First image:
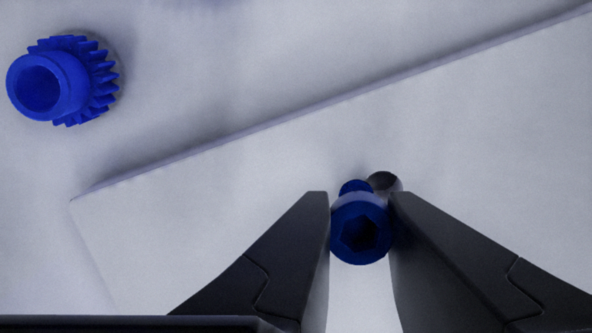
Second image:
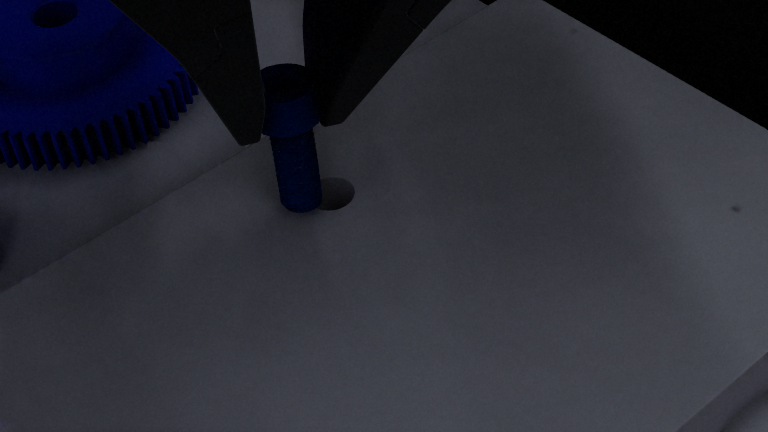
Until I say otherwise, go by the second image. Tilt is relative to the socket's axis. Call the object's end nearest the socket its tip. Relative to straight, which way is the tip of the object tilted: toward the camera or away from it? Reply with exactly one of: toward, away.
toward
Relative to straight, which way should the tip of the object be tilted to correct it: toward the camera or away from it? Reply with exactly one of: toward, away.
away
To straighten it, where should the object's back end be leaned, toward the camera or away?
It should be leaned toward the camera.
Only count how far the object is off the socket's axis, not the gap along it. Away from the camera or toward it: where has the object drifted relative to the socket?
Toward it
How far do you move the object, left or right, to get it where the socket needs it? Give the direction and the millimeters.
5.8 mm right
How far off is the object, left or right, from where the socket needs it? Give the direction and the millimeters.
5.8 mm left
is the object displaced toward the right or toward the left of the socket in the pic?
toward the left
